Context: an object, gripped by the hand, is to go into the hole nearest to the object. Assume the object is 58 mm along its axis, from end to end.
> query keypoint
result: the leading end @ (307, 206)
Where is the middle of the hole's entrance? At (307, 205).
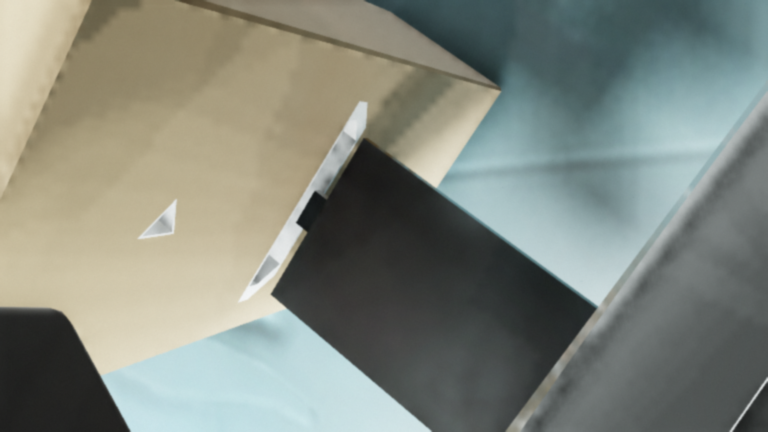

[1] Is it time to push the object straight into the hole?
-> Yes. It's lined up and straight, so push it straight in.

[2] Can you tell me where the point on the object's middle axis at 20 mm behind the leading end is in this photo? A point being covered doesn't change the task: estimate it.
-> (409, 286)

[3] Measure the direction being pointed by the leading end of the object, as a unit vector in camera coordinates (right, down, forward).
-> [-0.76, -0.58, 0.28]

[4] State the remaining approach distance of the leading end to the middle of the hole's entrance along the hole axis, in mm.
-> 0 mm

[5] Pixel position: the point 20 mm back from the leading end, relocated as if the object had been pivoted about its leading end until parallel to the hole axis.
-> (408, 288)

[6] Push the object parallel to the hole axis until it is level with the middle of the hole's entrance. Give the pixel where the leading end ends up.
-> (307, 205)

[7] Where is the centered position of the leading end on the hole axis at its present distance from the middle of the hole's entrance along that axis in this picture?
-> (308, 205)
